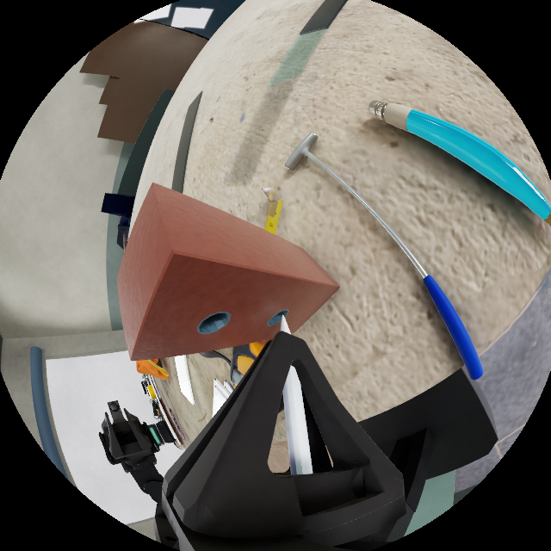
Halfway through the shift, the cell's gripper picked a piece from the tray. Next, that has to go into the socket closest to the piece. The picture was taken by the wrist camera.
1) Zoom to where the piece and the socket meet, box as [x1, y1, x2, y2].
[240, 250, 340, 350]
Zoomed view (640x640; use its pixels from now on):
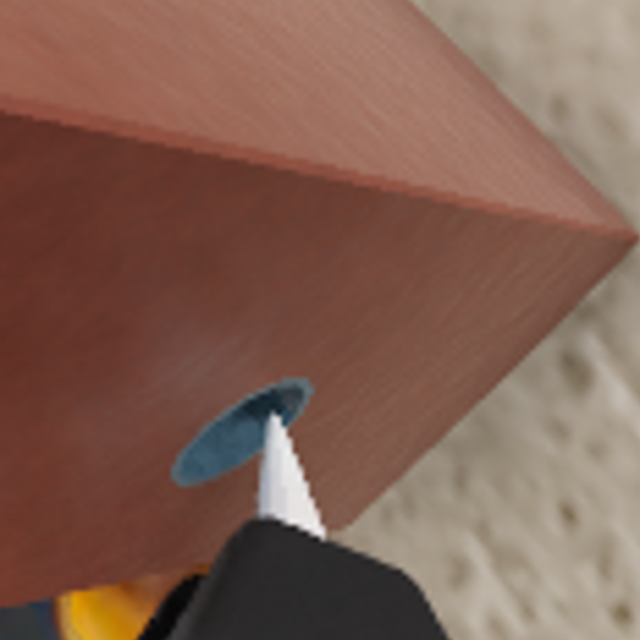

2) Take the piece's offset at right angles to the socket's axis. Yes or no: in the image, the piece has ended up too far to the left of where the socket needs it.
No

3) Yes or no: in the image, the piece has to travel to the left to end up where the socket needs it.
Yes

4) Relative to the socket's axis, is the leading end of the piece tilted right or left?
Right

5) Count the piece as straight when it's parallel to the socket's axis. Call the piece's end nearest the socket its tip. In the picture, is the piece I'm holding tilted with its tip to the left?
No

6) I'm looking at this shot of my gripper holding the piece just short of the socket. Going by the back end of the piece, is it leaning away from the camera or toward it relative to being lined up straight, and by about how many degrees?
Toward the camera, 24°

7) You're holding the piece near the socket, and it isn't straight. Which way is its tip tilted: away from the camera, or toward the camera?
away
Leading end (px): [273, 418]
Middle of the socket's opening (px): [243, 433]
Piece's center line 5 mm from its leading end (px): [279, 466]
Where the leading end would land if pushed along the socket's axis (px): [265, 406]
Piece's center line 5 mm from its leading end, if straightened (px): [309, 465]
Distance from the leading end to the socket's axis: 4 mm
